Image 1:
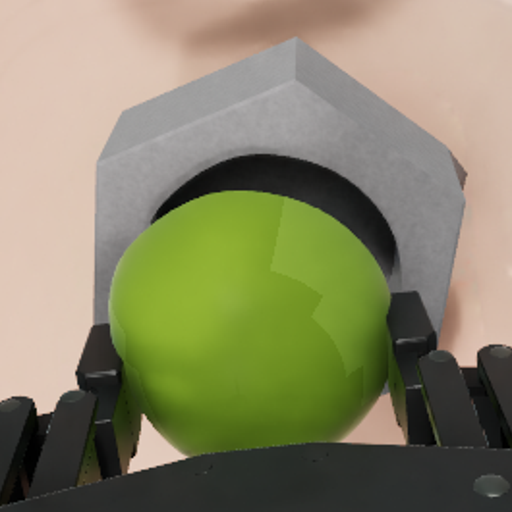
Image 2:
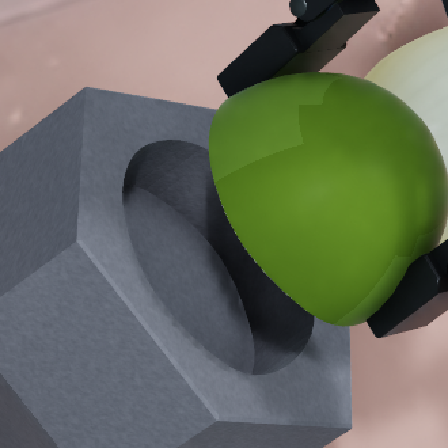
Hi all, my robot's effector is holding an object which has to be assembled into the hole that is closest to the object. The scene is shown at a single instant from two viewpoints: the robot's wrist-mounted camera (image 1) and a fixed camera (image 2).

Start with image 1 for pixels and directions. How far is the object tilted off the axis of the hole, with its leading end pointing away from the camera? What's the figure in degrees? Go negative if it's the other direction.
1

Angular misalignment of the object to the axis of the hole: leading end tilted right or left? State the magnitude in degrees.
0°

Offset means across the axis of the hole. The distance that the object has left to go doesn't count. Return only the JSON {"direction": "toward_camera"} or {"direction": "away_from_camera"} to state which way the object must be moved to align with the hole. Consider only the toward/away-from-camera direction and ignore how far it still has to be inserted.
{"direction": "away_from_camera"}

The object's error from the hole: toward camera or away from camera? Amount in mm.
Toward camera, 2.3 mm.

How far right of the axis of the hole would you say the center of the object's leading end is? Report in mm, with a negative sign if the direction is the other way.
-3.2

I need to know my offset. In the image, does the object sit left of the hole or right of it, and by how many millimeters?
Left of it, 3.2 mm
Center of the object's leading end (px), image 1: [253, 324]
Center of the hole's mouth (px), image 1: [273, 277]
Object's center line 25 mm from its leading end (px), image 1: [246, 396]
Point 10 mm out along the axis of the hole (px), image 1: [272, 300]
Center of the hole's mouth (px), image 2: [221, 256]
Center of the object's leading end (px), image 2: [306, 209]
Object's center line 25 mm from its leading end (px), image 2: [397, 144]
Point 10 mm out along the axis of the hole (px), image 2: [256, 231]
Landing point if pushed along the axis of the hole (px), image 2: [220, 269]
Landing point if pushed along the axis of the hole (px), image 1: [259, 267]

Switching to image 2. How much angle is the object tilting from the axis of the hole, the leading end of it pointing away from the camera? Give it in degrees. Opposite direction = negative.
1

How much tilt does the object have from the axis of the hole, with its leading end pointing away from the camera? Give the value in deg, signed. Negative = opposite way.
1
